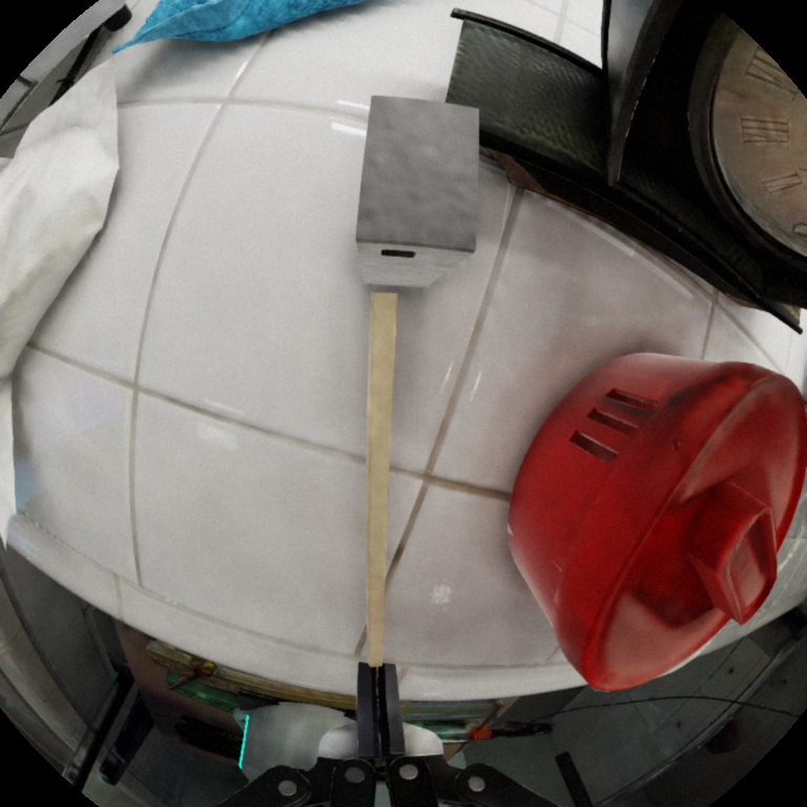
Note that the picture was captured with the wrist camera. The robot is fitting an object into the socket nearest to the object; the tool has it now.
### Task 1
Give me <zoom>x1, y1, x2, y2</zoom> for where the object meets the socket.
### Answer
<zoom>240, 210, 480, 450</zoom>
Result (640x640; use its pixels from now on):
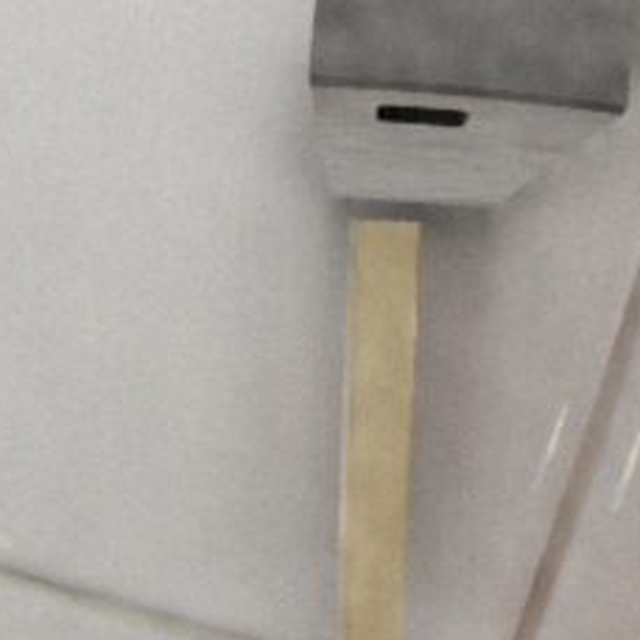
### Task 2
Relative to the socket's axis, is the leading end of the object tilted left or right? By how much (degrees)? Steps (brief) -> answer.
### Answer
Leading end at (384, 221)
20 mm back along its center line: (373, 502)
If it were straight, that would be at (367, 510)
The difference has a component of 4.5 px right
At about 14.03 px/mm, that's 4.5 / 14.03 = 0.3 mm
Its back end leans asin(0.3 / 20) = 1° that way, so its leading end points left
Answer: left, 1°
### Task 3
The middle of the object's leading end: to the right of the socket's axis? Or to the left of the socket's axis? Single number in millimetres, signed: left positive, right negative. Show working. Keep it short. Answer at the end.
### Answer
Leading end at (384, 221), socket at (422, 116)
Gap along the axis ≈ 6.9 mm
Pushed straight in, it lands at (391, 121)
Its miss has a component of 29.7 px left
Scale that way ≈ 15.0 px/mm
Offset = 29.7 / 15.0 = 2.0 mm
Answer: 2.0
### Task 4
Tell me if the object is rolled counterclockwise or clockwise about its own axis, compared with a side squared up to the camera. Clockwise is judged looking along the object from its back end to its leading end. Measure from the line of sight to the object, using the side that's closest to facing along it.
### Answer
clockwise
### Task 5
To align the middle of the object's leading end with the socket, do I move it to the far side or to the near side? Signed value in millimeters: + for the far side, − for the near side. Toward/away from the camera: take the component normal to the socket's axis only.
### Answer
-2.5
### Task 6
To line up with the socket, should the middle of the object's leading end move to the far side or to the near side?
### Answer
near side
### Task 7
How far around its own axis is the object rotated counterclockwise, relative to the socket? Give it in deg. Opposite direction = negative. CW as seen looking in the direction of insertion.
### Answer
-10
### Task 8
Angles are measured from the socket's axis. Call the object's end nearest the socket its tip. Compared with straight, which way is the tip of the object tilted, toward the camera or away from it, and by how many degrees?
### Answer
Toward the camera, 7°
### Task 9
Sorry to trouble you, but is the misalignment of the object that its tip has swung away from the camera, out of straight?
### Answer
No
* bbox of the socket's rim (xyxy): [375, 104, 472, 127]
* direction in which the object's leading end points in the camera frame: [0.06, -0.94, -0.33]
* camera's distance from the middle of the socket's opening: 6.2 cm
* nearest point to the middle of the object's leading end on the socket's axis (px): (414, 219)
